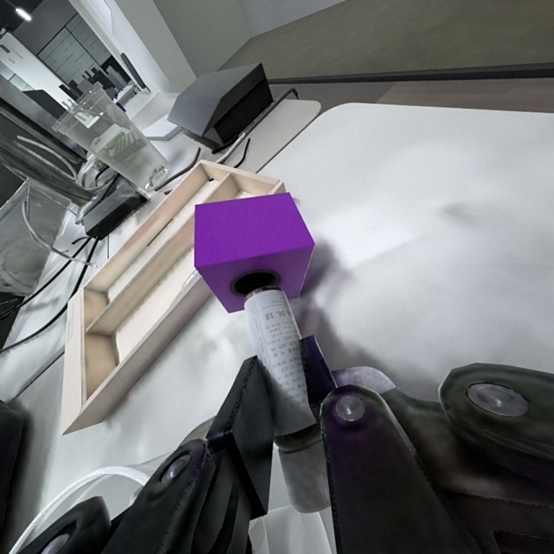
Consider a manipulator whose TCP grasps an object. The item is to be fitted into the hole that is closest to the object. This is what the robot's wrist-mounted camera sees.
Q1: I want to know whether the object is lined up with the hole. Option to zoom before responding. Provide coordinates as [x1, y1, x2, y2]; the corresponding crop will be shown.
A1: [120, 240, 430, 550]
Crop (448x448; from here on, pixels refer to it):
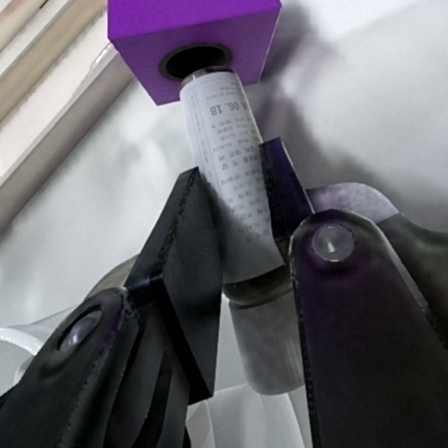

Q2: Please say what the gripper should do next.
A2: Tilt the object's back end 3° to the left and 2° away from the viewer, pivoting on its leading end. Shift the object 3.0 mm to the left and 1.5 mm toward the viewer. Then slide it straight in.

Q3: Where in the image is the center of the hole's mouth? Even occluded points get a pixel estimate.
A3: (196, 64)

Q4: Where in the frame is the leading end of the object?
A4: (208, 80)

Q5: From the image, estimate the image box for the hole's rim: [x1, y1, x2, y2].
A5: [165, 46, 226, 78]

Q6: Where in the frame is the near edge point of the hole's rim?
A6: (192, 47)

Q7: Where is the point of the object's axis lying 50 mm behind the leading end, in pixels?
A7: (250, 228)

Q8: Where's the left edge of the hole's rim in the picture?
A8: (166, 71)

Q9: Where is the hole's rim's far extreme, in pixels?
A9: (200, 77)

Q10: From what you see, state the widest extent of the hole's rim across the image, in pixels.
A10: 62 px

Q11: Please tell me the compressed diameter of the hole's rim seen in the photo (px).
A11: 30 px

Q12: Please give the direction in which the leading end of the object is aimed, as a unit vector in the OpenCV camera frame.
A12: [-0.29, -0.80, 0.53]

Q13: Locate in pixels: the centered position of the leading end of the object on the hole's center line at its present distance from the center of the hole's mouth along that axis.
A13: (200, 80)

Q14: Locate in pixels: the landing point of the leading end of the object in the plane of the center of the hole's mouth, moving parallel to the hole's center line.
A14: (204, 64)

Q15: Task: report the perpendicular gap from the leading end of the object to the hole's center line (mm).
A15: 3.4 mm
